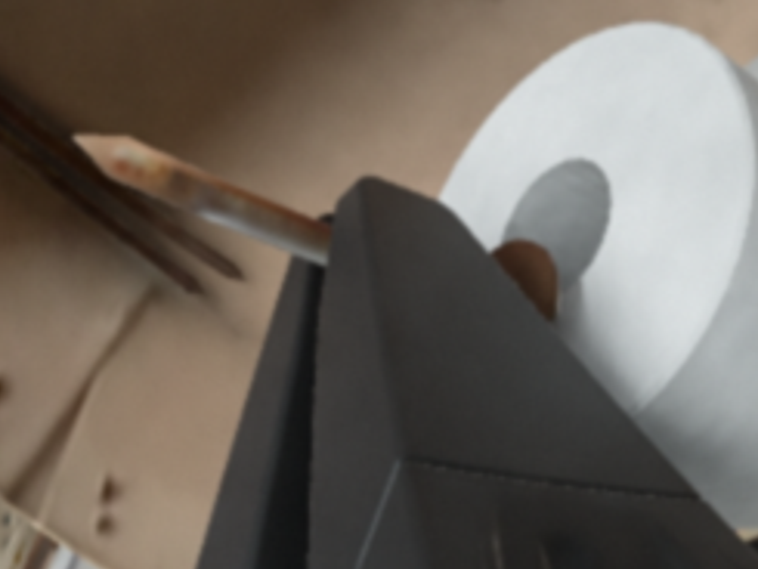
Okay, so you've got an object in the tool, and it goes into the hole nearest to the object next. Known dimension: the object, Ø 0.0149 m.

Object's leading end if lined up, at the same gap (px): [532, 219]
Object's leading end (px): [514, 315]
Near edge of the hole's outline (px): [599, 249]
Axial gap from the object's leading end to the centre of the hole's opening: 3 mm
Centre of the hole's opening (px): [552, 230]
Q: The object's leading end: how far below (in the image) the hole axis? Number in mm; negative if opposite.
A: 10
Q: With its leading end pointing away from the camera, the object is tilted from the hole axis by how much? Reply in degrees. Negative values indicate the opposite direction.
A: 1
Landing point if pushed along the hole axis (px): [536, 325]
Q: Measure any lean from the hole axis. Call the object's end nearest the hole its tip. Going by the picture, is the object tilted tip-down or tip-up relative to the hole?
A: tip-up
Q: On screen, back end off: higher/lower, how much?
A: Lower, 4°
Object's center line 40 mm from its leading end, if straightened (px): [146, 134]
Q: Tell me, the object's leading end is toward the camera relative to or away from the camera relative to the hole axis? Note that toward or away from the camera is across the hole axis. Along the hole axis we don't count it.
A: Toward
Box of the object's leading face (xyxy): [466, 244, 567, 388]
